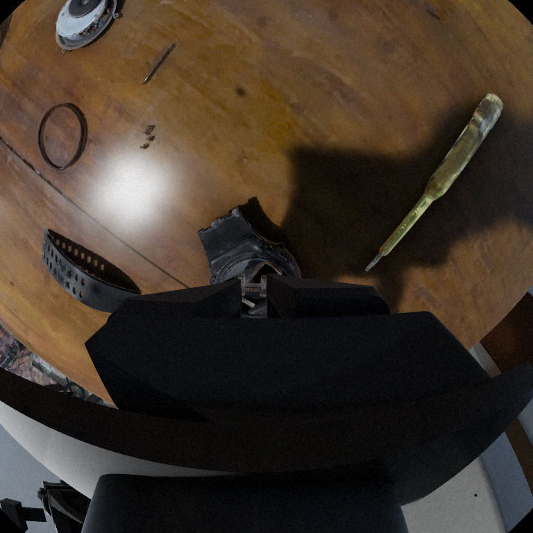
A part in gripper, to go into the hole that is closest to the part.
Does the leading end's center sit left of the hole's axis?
Yes
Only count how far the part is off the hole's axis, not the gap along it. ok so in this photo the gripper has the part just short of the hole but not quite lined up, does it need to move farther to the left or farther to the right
farther to the right
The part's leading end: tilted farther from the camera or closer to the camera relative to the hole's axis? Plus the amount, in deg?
Closer, 6.9°
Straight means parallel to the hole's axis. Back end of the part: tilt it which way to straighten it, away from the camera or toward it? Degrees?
Toward the camera, 6.9°
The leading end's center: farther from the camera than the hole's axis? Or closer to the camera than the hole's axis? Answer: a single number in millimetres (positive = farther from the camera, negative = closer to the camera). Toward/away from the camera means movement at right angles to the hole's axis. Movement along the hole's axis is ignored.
-6.8
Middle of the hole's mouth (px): [256, 290]
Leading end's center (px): [252, 283]
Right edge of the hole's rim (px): [290, 290]
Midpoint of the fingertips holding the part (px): [254, 288]
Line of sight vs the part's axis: 40.6°
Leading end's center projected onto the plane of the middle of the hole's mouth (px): [253, 279]
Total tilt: 6.9°
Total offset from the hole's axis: 7.1 mm
